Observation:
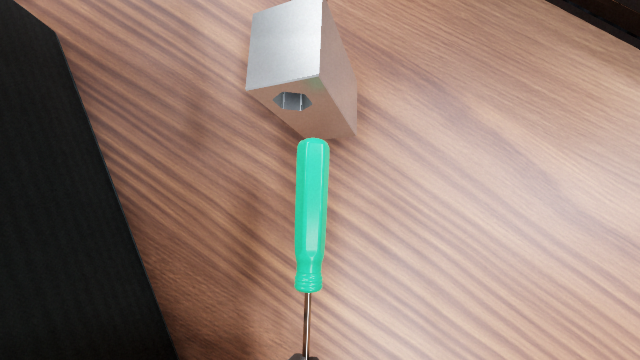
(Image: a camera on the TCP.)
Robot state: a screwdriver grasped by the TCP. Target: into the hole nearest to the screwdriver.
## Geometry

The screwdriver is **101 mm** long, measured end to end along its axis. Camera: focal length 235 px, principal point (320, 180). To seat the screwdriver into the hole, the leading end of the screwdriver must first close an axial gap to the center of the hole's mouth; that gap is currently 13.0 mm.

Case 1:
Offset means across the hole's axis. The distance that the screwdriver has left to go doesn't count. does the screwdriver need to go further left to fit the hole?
yes

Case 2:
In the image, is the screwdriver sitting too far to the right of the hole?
Yes

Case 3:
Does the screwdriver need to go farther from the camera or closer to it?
Closer to the camera, by 1.8 mm.

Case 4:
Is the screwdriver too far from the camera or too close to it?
Too far from the camera, by 1.8 mm.

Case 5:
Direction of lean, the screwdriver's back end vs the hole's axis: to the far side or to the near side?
far side

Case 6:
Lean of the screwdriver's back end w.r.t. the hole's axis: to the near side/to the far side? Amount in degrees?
far side, 3 degrees
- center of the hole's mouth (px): (292, 102)
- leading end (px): (313, 139)
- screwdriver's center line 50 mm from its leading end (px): (308, 284)
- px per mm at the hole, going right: 2.8
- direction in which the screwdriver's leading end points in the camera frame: [0.03, -0.99, 0.13]
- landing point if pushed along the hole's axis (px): (315, 106)
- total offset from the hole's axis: 8.5 mm
